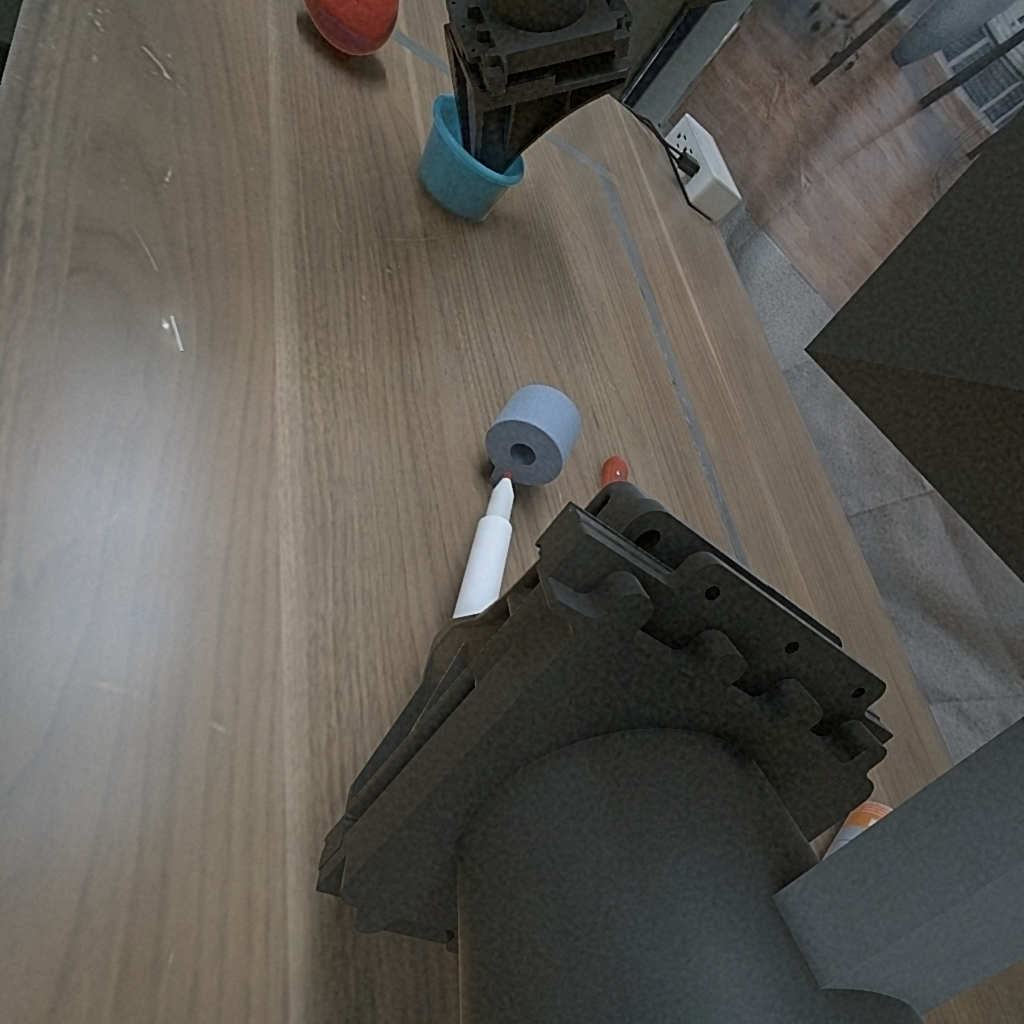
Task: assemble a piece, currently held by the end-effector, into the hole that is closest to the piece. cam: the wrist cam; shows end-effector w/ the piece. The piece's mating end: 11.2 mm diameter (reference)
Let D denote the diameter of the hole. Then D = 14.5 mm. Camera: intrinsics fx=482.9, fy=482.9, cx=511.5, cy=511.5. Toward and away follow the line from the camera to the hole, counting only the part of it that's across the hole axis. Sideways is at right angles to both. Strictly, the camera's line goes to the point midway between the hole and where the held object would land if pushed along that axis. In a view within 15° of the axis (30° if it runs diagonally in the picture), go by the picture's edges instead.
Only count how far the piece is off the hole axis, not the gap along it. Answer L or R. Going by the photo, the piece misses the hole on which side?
L
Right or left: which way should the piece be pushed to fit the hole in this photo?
It should be pushed to the right.
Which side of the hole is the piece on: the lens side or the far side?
the far side
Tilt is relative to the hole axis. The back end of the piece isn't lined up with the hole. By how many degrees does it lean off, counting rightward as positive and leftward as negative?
+12°
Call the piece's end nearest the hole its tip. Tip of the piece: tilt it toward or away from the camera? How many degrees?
Toward, 7°
